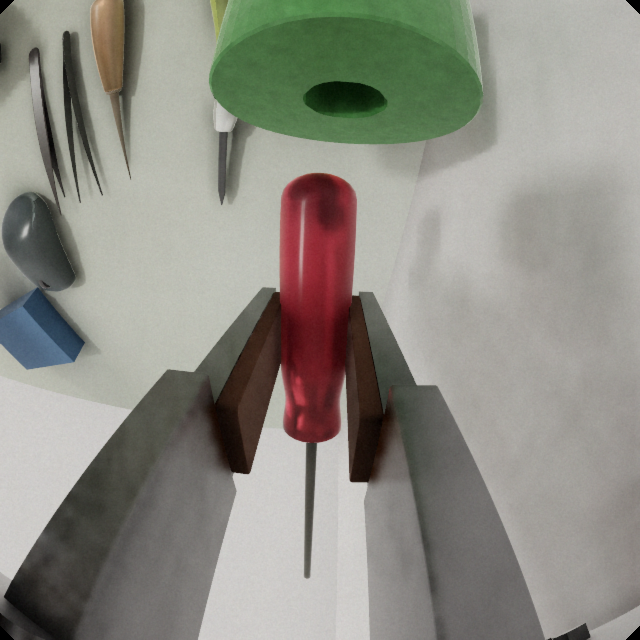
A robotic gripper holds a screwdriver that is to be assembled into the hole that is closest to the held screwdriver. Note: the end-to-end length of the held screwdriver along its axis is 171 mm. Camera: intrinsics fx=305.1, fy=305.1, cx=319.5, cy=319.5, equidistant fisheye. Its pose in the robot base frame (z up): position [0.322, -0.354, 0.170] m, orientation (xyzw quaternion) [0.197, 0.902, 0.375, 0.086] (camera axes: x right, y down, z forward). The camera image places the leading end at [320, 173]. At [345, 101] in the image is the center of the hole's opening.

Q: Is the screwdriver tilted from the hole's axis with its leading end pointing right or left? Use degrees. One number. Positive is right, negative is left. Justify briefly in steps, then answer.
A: Leading end at [320, 173]
50 mm back along its center line: [312, 372]
If it were straight, that would be at [306, 376]
The difference has a component of 6.0 px right
At about 3.85 px/mm, that's 6.0 / 3.85 = 1.6 mm
Its rear end leans asin(1.6 / 50) = 2° that way, so its leading end points left
So: -2

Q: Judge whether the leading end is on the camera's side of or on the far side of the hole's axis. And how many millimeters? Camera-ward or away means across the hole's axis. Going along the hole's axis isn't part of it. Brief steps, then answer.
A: Leading end at [320, 173], hole at [345, 101]
Gap along the axis ≈ 21.0 mm
Pushed straight in, it lands at [326, 96]
Its miss has a component of 3.4 px towards the camera
Scale that way ≈ 1.75 px/mm
Offset = 3.4 / 1.75 = 1.9 mm
So: Camera's side, 1.9 mm

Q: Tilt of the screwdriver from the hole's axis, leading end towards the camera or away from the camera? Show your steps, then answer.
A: If it were straight, the screwdriver would be seen about 76° from end-on
It's seen about 79° from end-on
Its rear end leans 79 - 76 = 3° away from the camera, so its leading end points towards the camera
So: Towards

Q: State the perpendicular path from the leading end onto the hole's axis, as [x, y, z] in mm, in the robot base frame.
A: [-3.8, 3.2, -1.5]

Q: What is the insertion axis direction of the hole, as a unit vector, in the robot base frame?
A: [-0.42, -0.74, -0.53]

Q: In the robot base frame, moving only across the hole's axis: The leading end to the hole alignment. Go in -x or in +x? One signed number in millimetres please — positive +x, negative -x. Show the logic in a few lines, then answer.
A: Move right ≈ 4.8 mm, along [-0.88, 0.47, 0.04]
Move away from the camera ≈ 2.0 mm, along [0.21, 0.48, -0.85]
x: 4.8 × -0.88 + 2.0 × 0.21 = -3.8 mm
So: -3.8

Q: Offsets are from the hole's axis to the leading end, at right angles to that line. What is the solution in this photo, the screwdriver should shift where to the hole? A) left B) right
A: B

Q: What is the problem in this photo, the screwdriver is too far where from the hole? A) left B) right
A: A

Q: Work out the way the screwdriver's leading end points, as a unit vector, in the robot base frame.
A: [-0.40, -0.78, -0.48]
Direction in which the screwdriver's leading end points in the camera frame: [0.04, -0.96, -0.28]
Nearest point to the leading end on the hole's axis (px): [340, 177]
